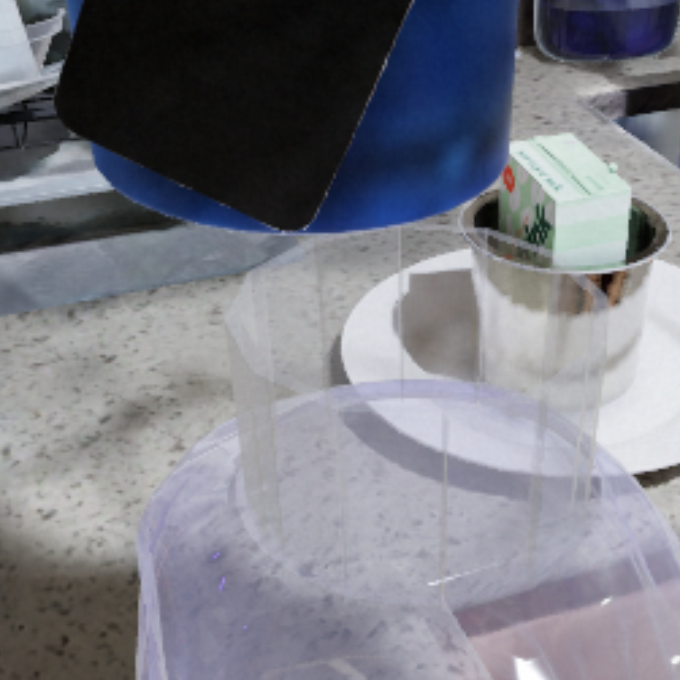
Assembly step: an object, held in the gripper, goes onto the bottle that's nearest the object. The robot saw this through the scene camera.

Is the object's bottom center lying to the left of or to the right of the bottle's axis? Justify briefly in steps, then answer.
Bottom at (305, 154), bottle at (420, 307)
Gap along the axis ≈ 7.0 mm
Pushed straight on, it lands at (309, 218)
Its miss has a component of 107.4 px left
Scale that way ≈ 9.97 px/mm
Offset = 107.4 / 9.97 = 10.8 mm
Final answer: left
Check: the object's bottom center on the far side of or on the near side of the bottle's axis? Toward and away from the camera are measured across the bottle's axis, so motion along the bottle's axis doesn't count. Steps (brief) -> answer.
Bottom at (305, 154), bottle at (420, 307)
Gap along the axis ≈ 7.0 mm
Pushed straight on, it lands at (309, 218)
Its miss has a component of 90.7 px to the far side
Scale that way ≈ 4.7 px/mm
Offset = 90.7 / 4.7 = 19.3 mm
Final answer: far side
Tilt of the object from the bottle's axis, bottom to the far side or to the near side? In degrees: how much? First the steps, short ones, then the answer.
Bottom at (305, 154)
10 mm back along its center line: (300, 55)
If it were straight, that would be at (299, 56)
The difference has a component of 0.8 px to the far side
At about 3.43 px/mm, that's 0.8 / 3.43 = 0.2 mm
Its top leans asin(0.2 / 10) = 1° that way, so its bottom points to the near side
Final answer: 1° to the near side
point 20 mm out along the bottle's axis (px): (421, 96)
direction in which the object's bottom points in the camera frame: [-0.03, 0.79, 0.61]
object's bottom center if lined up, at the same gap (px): (420, 238)
